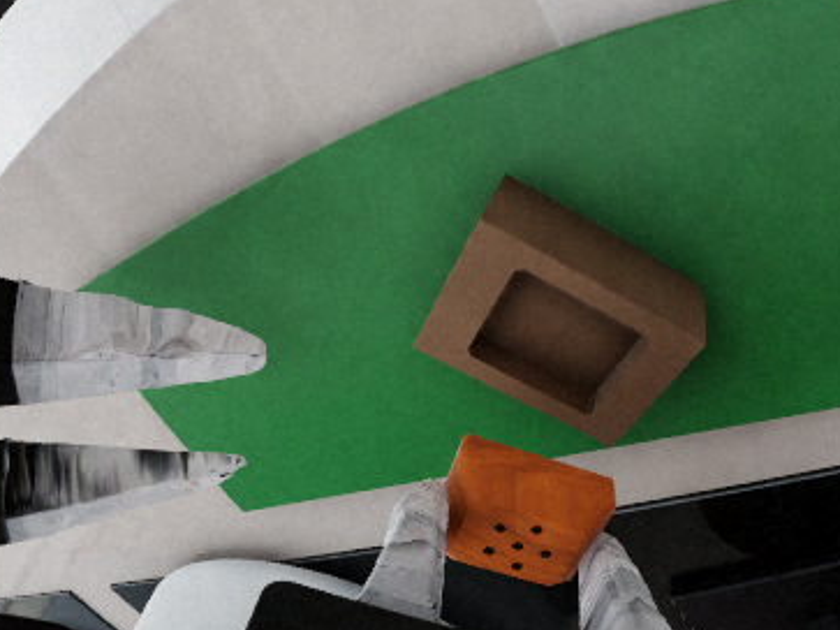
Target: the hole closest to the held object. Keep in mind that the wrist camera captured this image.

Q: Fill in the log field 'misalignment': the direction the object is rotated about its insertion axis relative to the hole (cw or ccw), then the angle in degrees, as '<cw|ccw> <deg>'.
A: ccw 7.3

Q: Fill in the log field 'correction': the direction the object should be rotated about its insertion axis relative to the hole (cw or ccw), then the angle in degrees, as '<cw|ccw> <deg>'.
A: cw 7.3

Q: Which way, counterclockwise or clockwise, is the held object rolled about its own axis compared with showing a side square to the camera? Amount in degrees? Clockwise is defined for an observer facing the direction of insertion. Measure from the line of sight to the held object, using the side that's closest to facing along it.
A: clockwise, 17.1°

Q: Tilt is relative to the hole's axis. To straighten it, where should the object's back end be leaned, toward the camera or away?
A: It should be leaned away from the camera.

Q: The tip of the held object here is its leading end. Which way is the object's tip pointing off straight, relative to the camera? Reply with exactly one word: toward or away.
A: away

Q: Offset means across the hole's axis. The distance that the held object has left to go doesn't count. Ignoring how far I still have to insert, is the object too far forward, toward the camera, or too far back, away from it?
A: It's too far back.

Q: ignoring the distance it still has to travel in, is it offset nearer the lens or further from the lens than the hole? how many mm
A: further from the lens, 26.4 mm

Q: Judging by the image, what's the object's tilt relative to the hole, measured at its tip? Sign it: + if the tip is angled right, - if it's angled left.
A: -6.8°

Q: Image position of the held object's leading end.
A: [520, 497]

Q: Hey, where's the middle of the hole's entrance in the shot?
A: [556, 346]

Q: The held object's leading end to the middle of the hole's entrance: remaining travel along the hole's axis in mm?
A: 37.5 mm

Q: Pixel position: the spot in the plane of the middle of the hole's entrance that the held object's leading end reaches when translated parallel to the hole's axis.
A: [542, 410]

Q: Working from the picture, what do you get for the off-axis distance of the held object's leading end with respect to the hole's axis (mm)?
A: 26.5 mm
